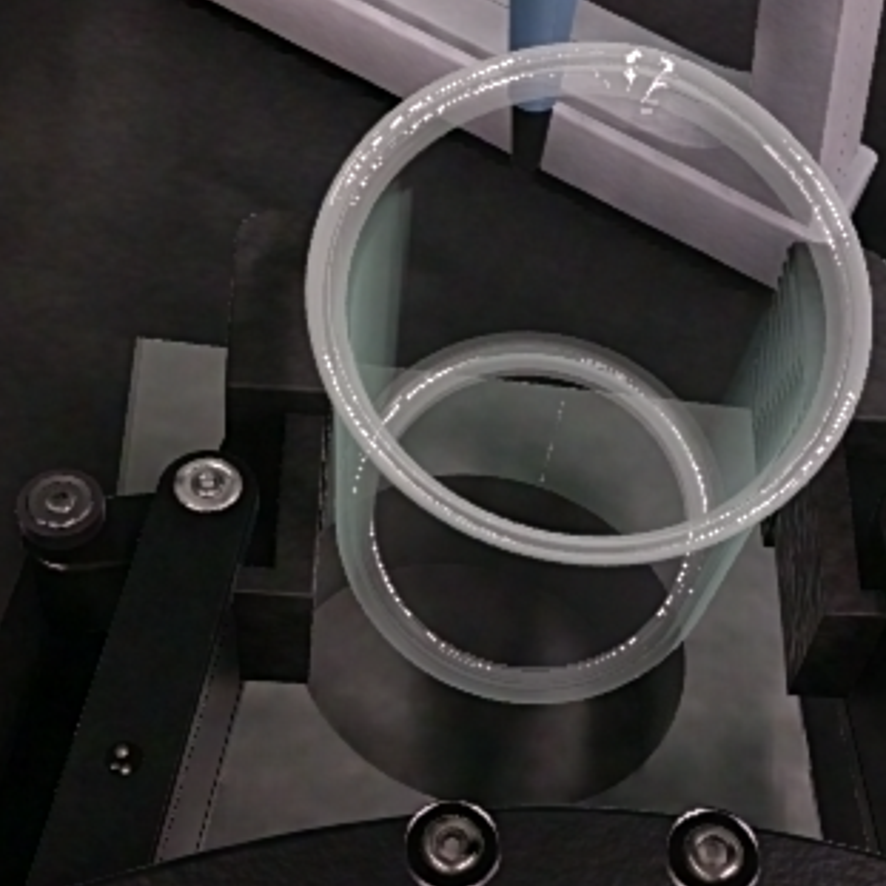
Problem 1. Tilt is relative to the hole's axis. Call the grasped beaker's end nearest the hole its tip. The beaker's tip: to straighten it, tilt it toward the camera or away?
Toward, by 19.7°.

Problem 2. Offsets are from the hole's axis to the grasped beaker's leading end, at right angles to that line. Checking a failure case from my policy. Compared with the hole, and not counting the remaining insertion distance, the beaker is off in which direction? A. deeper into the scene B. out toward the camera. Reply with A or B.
A

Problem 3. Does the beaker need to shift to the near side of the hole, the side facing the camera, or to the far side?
near

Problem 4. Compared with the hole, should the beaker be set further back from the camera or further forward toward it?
Further forward
